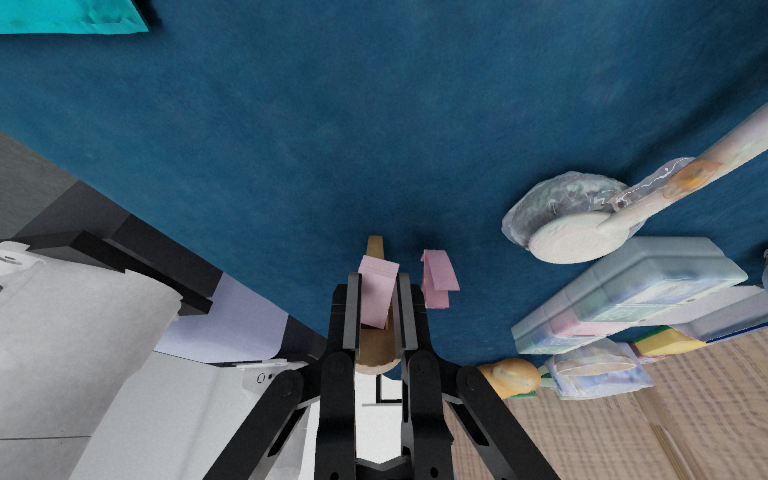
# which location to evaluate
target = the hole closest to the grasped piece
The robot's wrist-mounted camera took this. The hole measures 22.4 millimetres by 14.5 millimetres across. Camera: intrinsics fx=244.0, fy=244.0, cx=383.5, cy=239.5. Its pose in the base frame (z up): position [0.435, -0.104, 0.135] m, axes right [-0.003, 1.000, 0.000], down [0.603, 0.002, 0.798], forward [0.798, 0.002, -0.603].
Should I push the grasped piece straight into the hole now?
Not yet. Twist the grasped piece 14° counterclockwise, as seen from its back end. Then push it straight in.
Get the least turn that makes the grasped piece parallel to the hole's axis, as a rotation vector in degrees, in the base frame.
[0, -1, 0]
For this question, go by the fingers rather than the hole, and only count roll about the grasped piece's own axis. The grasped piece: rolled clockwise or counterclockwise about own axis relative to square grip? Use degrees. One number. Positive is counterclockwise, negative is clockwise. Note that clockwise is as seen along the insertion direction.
-16
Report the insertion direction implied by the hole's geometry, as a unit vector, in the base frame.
[1.00, -0.06, 0.00]
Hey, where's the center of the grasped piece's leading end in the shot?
(373,318)
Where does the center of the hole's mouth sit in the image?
(373,319)
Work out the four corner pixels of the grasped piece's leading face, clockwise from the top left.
(363,308), (387,315), (383,329), (359,322)
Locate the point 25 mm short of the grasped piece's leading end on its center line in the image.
(374,306)
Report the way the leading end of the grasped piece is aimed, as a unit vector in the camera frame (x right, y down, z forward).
[-0.07, 0.59, 0.80]
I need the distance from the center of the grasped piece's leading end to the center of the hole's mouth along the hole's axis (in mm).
0.5
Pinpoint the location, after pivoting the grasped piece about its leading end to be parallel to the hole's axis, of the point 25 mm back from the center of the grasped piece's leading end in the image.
(374,305)
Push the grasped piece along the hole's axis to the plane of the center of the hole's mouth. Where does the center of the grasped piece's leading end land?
(373,318)
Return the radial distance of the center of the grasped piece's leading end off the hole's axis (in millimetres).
0.3
